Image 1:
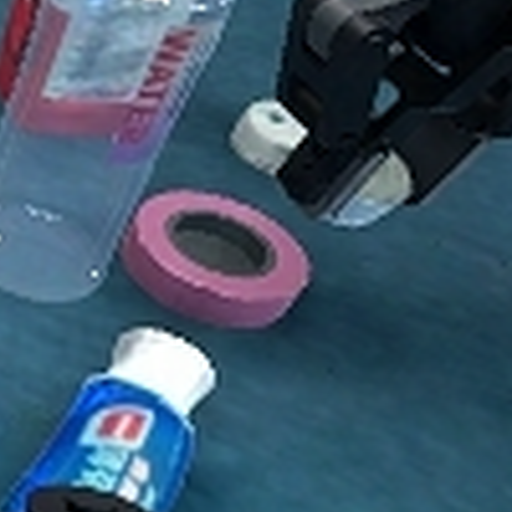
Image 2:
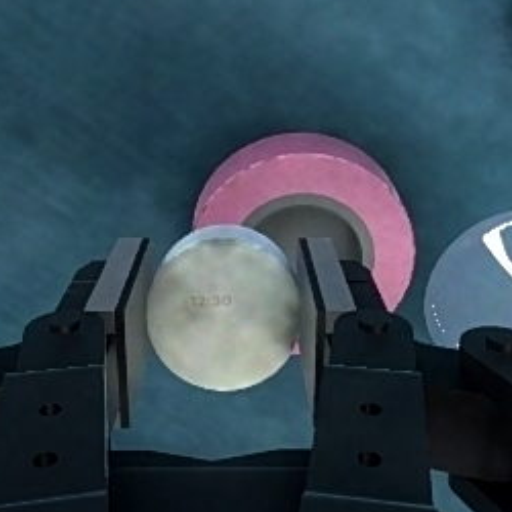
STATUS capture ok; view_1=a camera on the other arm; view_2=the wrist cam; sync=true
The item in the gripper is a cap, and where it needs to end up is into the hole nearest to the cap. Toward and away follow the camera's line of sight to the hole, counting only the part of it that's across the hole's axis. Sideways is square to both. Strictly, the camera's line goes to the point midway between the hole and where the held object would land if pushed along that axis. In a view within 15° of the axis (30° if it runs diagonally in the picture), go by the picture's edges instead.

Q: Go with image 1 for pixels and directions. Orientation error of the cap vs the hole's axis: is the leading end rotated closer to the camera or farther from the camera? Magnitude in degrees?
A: farther, 9.4°

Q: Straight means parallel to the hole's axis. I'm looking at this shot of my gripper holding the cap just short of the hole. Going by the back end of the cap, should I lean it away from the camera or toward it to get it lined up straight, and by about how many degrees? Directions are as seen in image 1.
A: Away from the camera, 9.4°

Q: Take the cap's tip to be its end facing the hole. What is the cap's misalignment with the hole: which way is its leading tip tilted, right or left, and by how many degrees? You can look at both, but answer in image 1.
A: Left, 13.0 degrees

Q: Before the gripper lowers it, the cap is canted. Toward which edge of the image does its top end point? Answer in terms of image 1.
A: Right
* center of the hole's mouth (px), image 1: (219, 242)
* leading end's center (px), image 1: (331, 190)
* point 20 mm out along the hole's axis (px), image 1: (240, 208)
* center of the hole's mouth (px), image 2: (302, 260)
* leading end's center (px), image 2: (225, 294)
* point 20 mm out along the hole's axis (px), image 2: (307, 298)
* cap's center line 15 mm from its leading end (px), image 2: (223, 313)
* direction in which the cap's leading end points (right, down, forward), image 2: [-0.01, -0.09, 1.00]
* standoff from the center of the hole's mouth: 38 mm
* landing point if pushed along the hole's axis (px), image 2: (229, 222)
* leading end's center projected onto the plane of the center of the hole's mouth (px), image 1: (284, 256)

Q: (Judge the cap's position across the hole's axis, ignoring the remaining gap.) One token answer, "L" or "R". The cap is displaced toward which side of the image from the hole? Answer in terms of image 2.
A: L

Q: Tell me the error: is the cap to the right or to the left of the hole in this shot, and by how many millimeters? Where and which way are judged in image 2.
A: To the left, 19 millimeters
